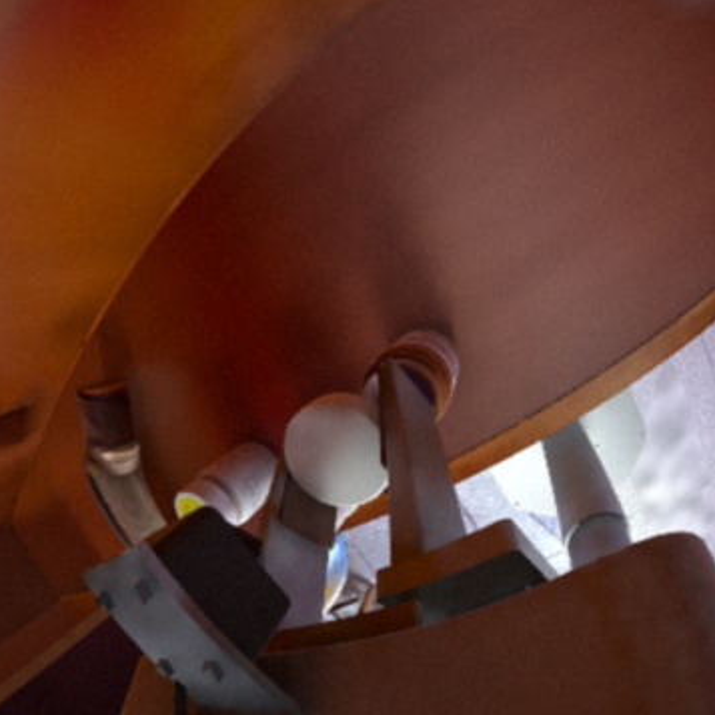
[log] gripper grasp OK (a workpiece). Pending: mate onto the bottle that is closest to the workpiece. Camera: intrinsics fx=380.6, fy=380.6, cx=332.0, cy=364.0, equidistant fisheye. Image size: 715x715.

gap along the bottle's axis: 22.9 mm
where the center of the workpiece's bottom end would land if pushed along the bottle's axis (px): (366, 420)
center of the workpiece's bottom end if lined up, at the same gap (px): (381, 427)
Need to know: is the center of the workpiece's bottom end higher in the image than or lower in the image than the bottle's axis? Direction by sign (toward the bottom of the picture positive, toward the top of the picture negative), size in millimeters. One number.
8.3
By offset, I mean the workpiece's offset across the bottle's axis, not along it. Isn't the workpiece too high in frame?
No
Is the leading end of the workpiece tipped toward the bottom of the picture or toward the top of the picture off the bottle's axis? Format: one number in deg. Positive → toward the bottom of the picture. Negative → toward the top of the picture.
3
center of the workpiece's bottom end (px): (345, 445)
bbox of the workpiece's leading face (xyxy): [296, 392, 400, 492]
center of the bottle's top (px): (397, 404)
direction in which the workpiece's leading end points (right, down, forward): [0.35, -0.19, 0.92]
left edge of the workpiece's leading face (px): (296, 436)
